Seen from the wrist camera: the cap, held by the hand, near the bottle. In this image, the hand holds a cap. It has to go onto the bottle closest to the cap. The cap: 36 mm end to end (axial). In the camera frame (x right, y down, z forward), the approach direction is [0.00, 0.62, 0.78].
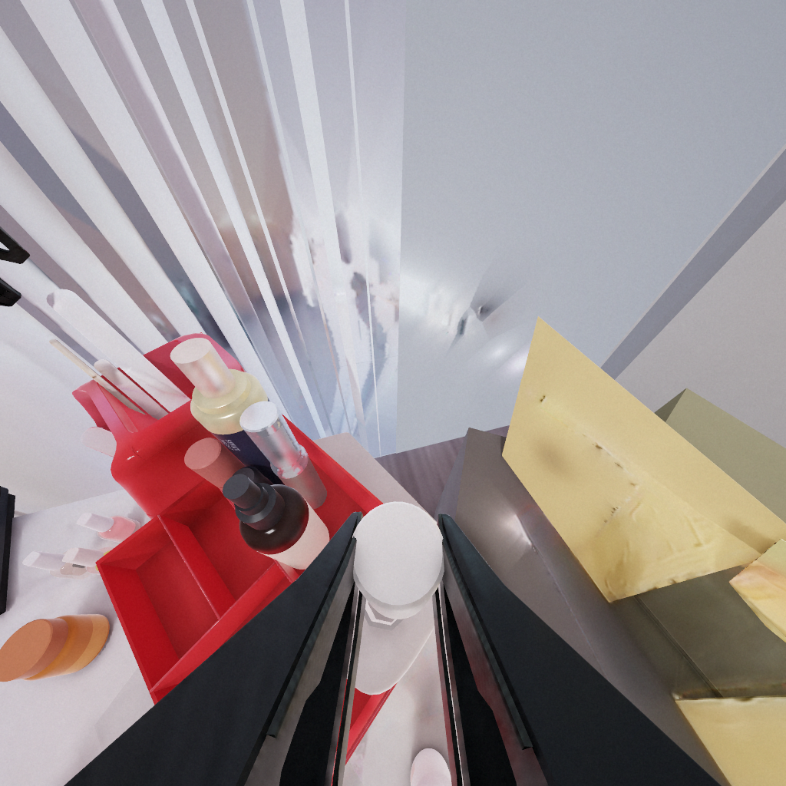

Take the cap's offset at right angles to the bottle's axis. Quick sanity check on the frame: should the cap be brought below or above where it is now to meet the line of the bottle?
Below
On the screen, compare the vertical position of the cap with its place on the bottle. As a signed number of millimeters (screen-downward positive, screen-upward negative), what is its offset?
-5.9 mm
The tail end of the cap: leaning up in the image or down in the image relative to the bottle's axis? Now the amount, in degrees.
Up, 3°
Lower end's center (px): [397, 572]
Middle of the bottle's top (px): [385, 594]
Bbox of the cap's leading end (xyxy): [361, 532, 434, 619]
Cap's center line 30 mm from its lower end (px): [397, 554]
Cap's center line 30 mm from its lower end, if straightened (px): [398, 560]
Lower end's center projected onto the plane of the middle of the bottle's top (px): [397, 575]
